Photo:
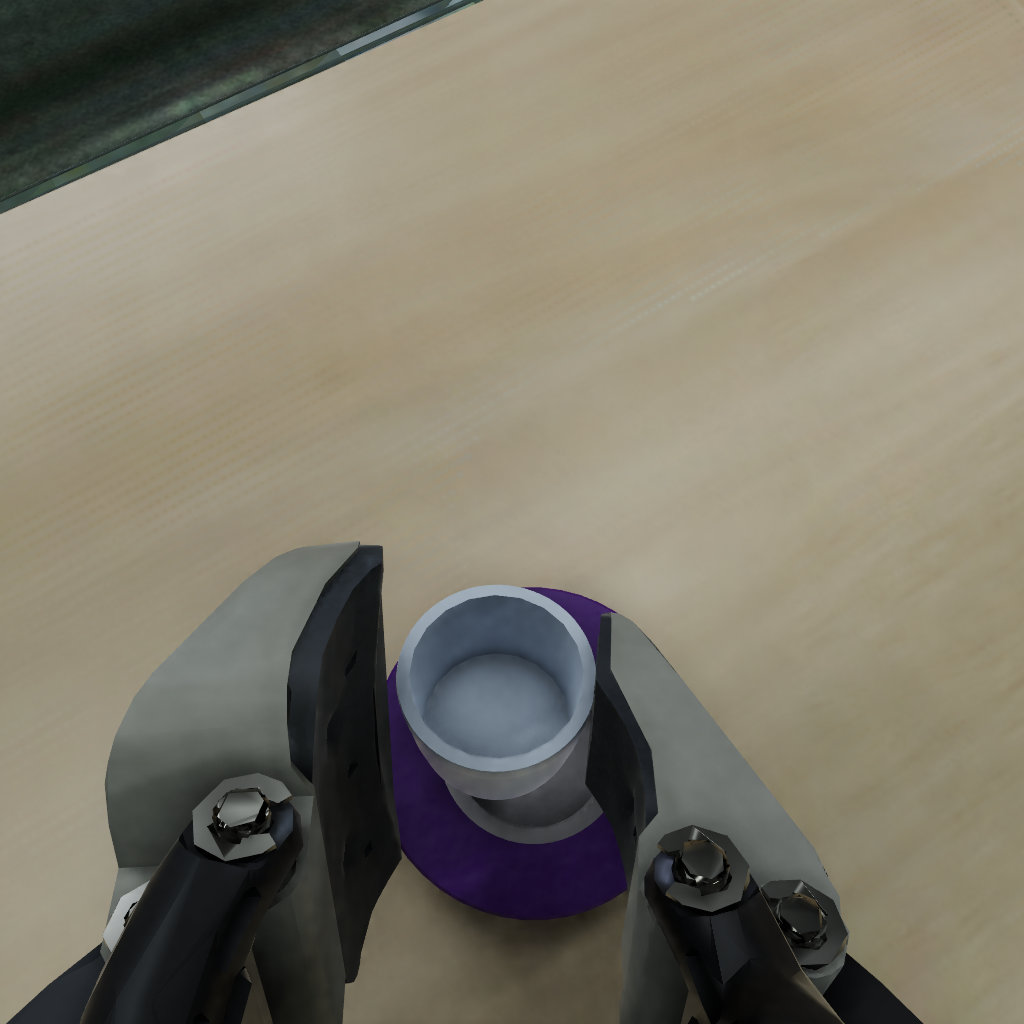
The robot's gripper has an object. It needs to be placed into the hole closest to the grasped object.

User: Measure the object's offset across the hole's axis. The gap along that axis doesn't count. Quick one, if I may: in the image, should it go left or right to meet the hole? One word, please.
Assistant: right

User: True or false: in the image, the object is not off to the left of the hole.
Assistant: False

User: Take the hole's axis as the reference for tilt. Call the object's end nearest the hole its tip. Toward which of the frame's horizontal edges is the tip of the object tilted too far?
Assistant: Toward the bottom edge

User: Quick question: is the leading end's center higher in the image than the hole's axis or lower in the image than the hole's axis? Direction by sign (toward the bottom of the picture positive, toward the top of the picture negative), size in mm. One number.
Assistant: -1.6

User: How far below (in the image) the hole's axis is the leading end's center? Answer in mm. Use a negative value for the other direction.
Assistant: -1.6
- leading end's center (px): (496, 726)
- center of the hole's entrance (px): (532, 742)
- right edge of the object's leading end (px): (571, 726)
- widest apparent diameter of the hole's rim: 164 px
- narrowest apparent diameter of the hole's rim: 158 px
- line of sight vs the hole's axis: 6 deg
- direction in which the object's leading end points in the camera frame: [-0.01, 0.55, 0.83]
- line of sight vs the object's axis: 20 deg

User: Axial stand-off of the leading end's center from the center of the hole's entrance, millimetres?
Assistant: Unclear when looking along the axis: probably 6 to 24 mm. A look from the side would help.
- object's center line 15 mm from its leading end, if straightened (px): (496, 715)
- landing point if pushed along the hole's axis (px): (496, 733)
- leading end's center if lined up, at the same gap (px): (535, 736)
